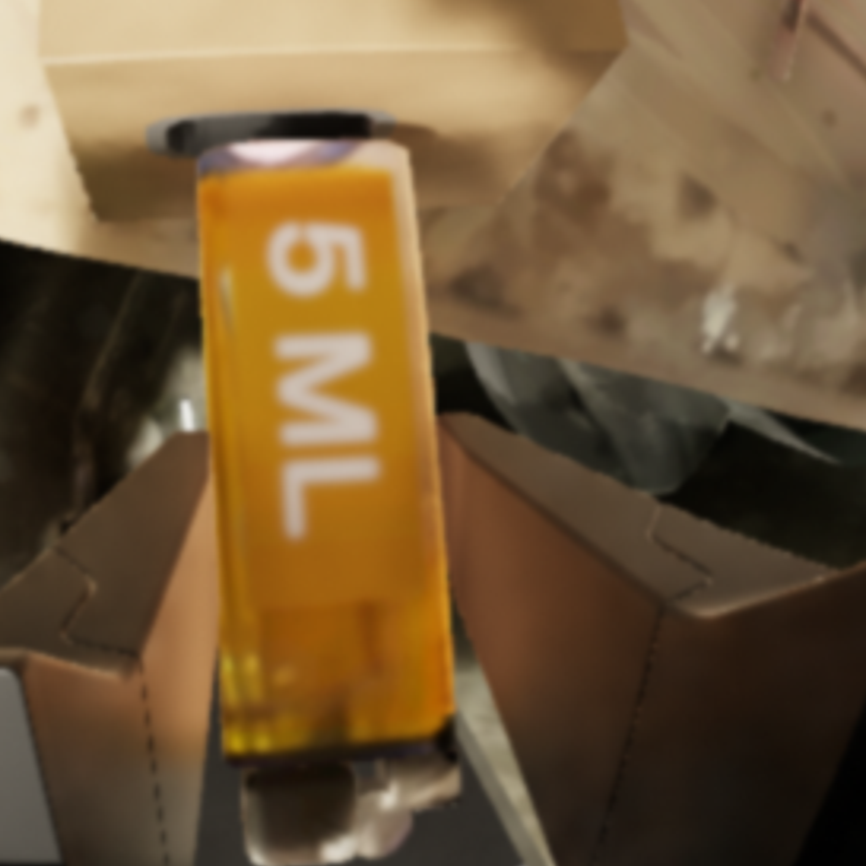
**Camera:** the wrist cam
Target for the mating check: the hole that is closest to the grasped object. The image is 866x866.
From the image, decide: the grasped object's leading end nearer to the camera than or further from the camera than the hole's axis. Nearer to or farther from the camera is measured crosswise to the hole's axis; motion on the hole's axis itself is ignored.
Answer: Nearer

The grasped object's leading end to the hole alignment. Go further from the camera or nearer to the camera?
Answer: Further

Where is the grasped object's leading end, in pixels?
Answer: (301, 155)

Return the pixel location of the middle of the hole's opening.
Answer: (270, 133)

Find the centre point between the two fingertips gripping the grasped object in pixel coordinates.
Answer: (308, 467)

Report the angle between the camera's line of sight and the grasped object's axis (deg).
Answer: 67

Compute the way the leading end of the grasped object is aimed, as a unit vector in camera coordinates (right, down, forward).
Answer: [-0.05, -0.96, 0.27]

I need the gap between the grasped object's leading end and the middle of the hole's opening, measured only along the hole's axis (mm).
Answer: 5.8

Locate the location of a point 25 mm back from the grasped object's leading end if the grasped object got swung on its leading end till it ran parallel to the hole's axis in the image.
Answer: (317, 355)

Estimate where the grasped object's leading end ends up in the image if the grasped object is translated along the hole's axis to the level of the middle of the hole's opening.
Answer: (298, 113)
